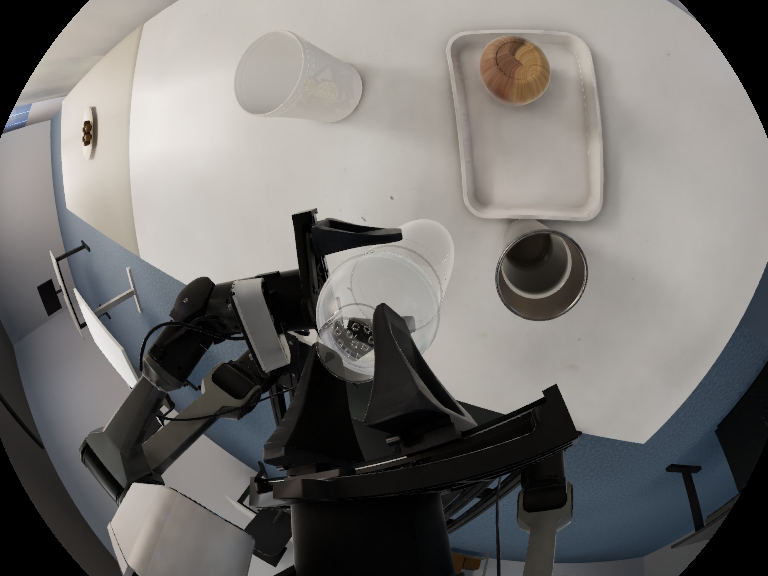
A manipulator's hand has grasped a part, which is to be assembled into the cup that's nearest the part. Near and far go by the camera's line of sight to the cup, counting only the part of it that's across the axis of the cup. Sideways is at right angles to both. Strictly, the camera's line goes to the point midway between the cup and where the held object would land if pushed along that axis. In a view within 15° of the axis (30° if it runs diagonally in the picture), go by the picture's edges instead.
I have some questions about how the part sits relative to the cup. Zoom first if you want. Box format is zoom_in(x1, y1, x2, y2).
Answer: zoom_in(280, 210, 500, 430)
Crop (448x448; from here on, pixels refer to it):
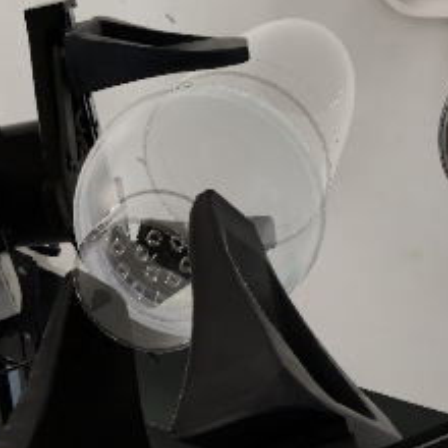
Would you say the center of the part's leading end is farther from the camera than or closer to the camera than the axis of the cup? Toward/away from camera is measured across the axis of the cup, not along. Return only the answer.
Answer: closer
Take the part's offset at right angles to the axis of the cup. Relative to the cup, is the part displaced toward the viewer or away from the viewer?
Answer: Toward the viewer
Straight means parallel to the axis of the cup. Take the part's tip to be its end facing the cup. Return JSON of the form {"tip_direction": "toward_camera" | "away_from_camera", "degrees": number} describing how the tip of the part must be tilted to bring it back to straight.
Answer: {"tip_direction": "toward_camera", "degrees": 11}
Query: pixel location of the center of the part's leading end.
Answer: [212, 192]
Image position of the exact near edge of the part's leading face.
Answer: [273, 104]
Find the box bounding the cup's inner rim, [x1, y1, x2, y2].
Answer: [146, 75, 326, 245]
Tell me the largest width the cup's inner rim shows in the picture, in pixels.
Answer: 189
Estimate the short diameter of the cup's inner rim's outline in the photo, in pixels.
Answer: 161
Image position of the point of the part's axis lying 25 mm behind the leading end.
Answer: [194, 217]
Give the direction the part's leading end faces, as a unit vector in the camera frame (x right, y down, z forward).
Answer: [0.24, -0.27, 0.93]
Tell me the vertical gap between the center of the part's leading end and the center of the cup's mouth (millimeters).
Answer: 37.1
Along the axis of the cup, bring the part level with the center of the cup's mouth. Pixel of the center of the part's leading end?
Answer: [241, 151]
